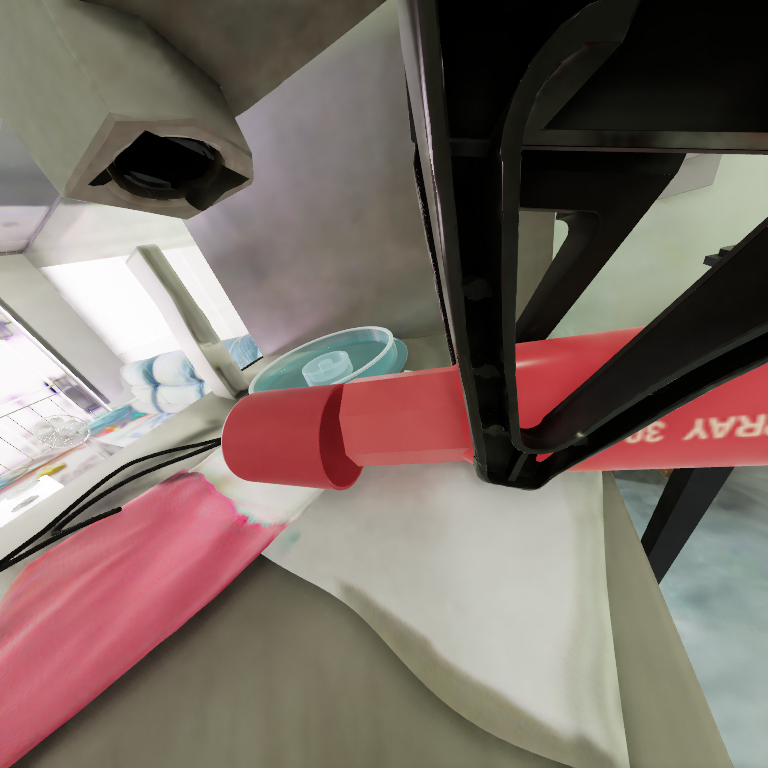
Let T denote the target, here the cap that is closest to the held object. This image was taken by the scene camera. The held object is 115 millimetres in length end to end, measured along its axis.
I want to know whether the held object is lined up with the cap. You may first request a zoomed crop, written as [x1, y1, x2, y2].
[310, 260, 660, 610]
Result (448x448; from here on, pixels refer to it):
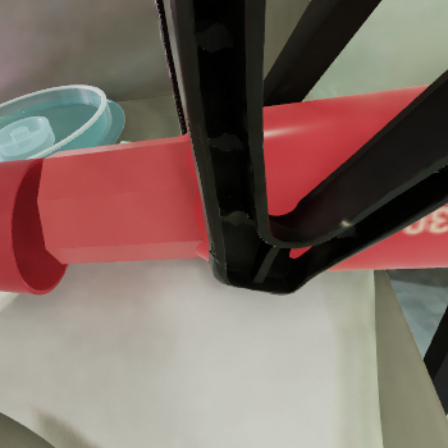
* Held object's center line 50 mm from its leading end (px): [273, 186]
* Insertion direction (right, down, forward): [-0.94, 0.07, 0.33]
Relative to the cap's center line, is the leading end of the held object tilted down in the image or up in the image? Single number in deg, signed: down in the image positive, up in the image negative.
4
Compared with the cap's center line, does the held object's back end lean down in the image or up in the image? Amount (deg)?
Up, 4°
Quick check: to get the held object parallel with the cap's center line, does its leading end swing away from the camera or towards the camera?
Away
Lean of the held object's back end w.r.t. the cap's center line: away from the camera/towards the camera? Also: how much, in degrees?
Away, 7°
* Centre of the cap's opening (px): [48, 223]
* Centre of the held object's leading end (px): [59, 205]
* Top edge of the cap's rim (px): [49, 161]
